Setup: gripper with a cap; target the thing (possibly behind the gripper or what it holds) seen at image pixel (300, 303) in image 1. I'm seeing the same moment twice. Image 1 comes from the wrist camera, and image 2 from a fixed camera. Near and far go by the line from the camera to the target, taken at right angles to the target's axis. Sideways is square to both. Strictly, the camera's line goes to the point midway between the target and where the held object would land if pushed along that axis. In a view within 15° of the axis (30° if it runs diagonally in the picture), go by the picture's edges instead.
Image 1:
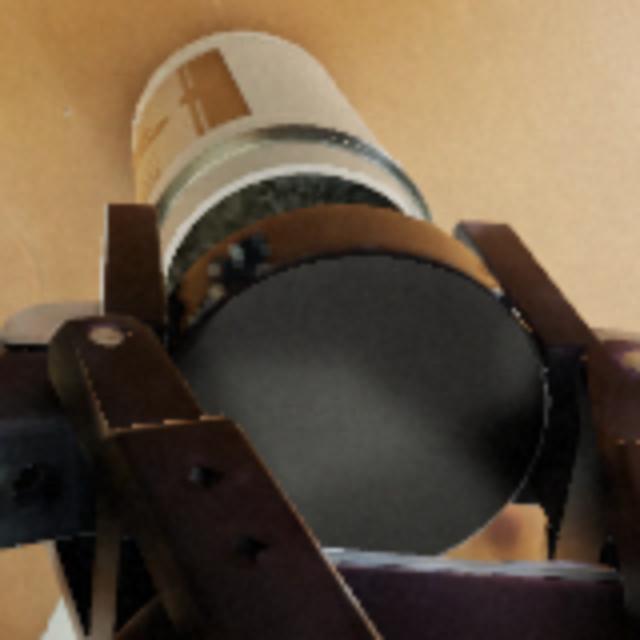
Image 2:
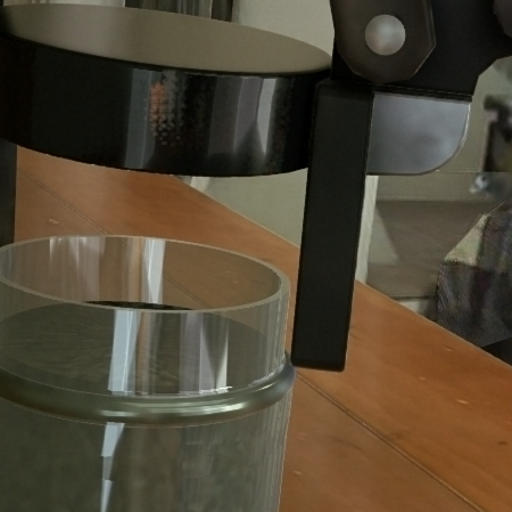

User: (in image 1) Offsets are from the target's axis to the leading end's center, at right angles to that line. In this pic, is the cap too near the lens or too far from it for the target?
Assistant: Too far
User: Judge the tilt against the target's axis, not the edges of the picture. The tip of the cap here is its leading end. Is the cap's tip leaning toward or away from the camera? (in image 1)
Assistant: It's leaning toward the camera.
